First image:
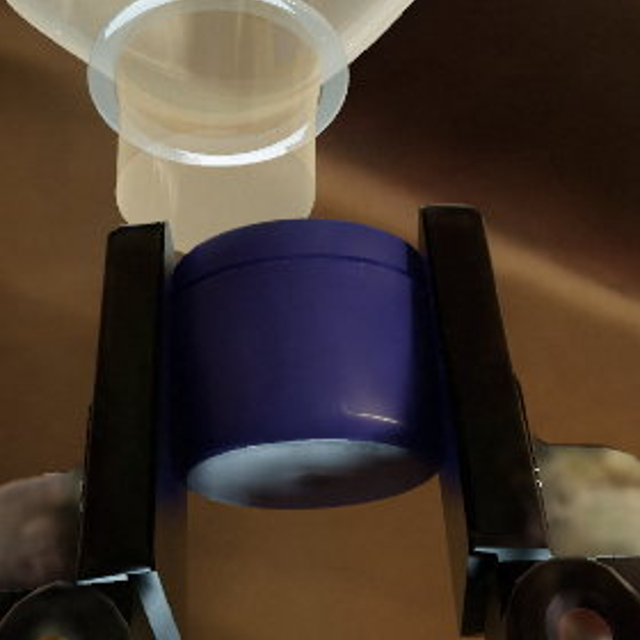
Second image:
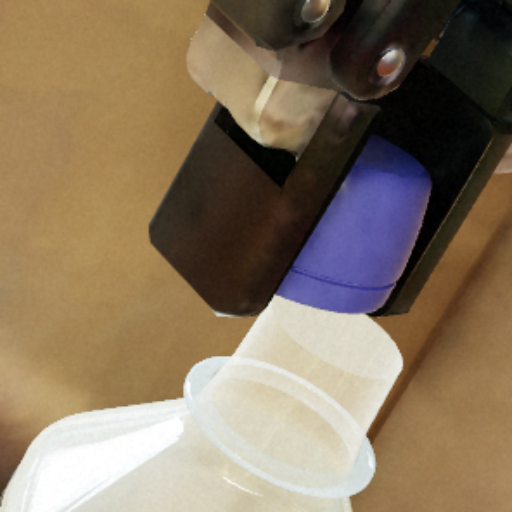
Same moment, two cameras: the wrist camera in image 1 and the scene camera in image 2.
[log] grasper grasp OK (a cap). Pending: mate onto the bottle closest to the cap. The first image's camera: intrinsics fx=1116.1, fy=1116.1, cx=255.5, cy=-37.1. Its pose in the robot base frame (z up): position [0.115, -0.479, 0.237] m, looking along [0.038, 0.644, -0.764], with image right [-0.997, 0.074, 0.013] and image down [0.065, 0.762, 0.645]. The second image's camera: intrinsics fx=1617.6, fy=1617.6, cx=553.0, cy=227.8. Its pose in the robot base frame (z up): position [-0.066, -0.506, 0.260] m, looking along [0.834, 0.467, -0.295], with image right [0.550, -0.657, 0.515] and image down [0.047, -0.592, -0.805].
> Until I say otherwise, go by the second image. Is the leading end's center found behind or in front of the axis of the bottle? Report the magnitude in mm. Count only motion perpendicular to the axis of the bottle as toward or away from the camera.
3.4 mm in front
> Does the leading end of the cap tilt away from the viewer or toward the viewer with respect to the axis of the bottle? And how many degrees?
6° toward
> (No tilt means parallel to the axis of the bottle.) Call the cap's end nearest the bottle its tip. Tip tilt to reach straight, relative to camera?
6° away from the camera.
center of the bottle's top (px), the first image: [216, 197]
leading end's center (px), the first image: [298, 274]
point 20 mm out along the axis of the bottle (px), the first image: [213, 356]
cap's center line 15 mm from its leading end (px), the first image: [305, 408]
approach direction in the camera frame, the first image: [-0.01, -0.64, 0.76]
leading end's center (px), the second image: [293, 271]
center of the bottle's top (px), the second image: [338, 331]
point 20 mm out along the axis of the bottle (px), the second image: [400, 227]
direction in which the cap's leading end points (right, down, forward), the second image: [-0.39, 0.90, 0.21]
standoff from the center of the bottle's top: 6.4 mm
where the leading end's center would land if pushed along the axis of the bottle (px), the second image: [273, 305]
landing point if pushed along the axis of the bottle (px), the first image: [295, 227]
